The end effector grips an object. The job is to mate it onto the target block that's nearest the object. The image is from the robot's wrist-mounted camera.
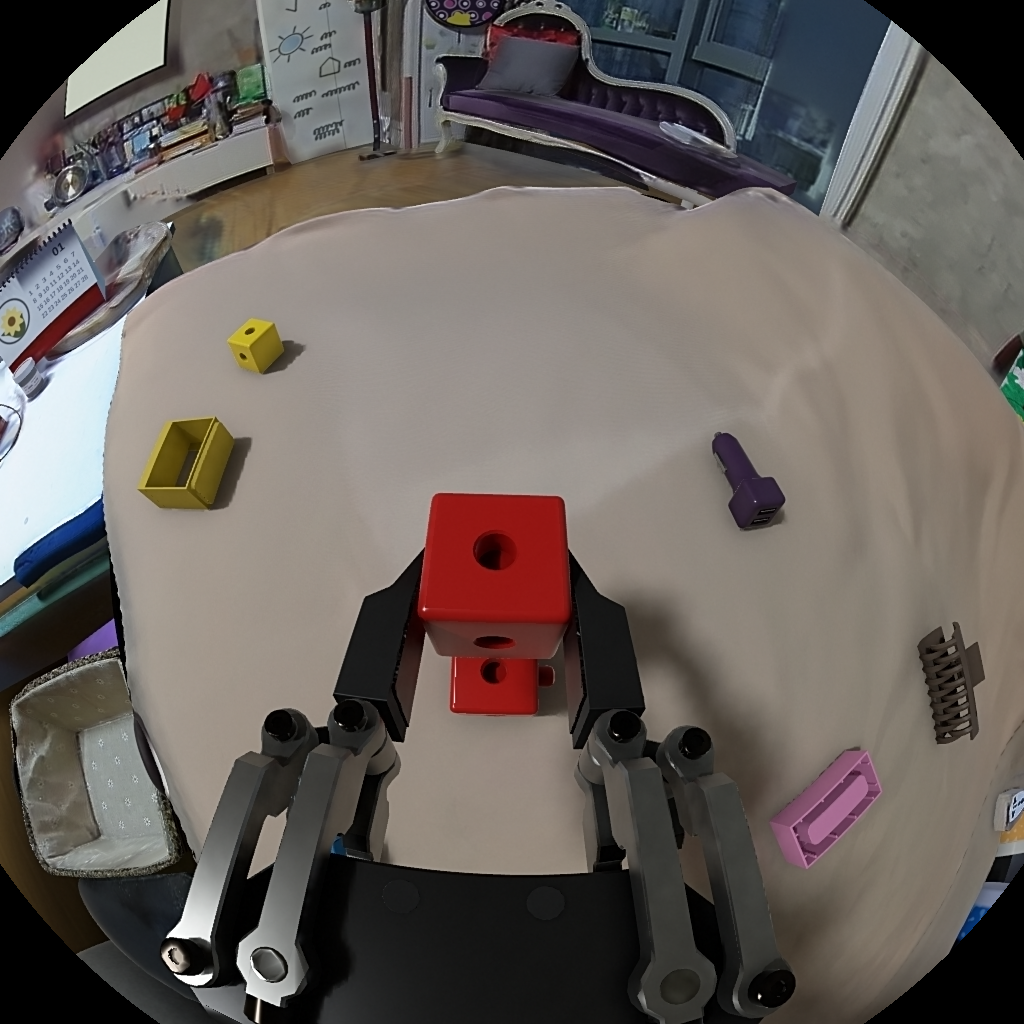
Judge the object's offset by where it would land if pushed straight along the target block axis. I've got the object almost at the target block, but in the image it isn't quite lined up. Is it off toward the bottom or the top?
bottom
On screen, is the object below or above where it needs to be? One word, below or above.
below
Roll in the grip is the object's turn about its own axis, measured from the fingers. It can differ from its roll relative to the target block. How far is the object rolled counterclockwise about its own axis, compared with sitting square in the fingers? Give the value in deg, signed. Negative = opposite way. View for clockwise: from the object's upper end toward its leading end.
1.1
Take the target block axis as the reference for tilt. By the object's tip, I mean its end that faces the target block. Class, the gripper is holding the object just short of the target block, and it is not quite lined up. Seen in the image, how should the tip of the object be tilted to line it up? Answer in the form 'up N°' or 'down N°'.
up 5.9°
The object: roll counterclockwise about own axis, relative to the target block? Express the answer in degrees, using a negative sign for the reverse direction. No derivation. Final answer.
-0.1
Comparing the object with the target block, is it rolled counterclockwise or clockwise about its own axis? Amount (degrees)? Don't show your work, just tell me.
0.1° clockwise
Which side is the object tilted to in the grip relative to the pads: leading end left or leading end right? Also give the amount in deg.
0.1° left
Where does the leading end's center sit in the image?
[496, 605]
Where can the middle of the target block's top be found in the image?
[496, 628]
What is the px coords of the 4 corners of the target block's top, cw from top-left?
[459, 549], [536, 551], [537, 712], [451, 710]
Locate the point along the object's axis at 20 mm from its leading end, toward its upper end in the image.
[496, 577]
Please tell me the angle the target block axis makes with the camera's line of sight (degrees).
13.2
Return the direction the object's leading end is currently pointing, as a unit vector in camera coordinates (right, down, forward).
[-0.03, 0.57, 0.82]
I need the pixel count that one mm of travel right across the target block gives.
2.5
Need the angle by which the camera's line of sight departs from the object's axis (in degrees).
22.1
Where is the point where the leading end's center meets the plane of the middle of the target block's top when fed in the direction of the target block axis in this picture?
[496, 635]
